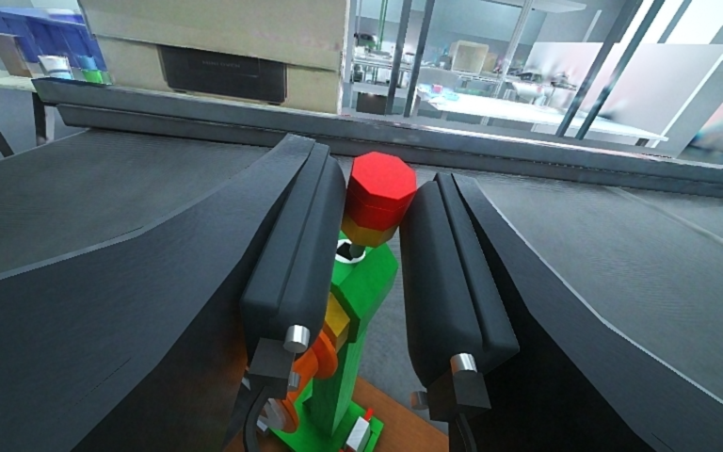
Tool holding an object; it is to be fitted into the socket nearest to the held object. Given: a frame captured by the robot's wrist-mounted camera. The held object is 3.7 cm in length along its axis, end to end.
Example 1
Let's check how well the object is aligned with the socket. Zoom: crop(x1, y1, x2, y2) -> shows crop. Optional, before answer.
crop(270, 140, 420, 290)
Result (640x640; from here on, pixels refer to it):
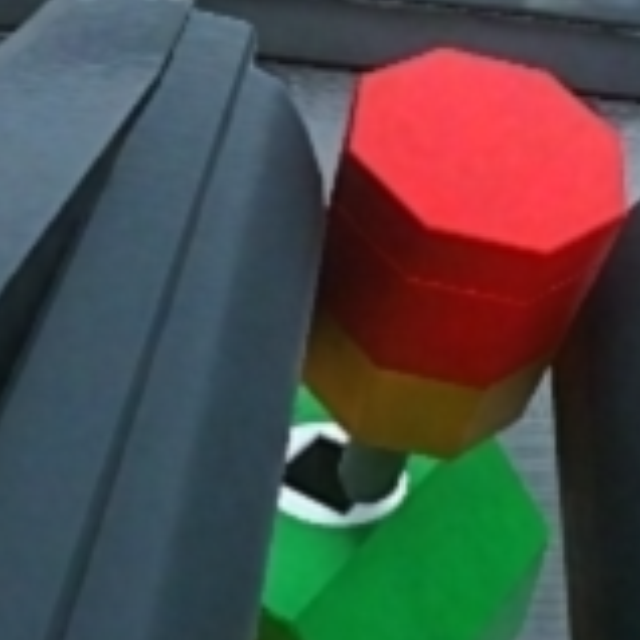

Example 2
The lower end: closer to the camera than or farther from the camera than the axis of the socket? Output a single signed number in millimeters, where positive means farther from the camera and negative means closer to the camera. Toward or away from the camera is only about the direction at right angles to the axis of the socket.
-3

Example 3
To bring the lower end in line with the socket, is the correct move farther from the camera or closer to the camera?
farther

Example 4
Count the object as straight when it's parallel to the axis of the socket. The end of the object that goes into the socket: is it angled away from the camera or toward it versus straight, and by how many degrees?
Away from the camera, 16°

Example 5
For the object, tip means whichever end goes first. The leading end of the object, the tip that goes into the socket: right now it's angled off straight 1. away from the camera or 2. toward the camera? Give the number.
1

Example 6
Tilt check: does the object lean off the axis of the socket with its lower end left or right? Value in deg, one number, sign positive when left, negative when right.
6

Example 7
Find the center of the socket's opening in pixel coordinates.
(331, 471)

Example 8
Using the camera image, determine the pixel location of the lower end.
(364, 487)

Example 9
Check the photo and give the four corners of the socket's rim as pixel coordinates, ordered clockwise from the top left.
(276, 475), (320, 436), (385, 467), (343, 509)

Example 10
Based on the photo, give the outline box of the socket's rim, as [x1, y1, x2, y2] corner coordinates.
[276, 436, 385, 509]

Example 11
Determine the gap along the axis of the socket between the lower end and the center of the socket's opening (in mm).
2 mm

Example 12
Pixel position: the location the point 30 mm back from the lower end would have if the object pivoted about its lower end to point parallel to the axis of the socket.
(417, 146)

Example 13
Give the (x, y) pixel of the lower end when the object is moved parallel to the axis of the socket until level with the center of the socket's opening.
(361, 502)
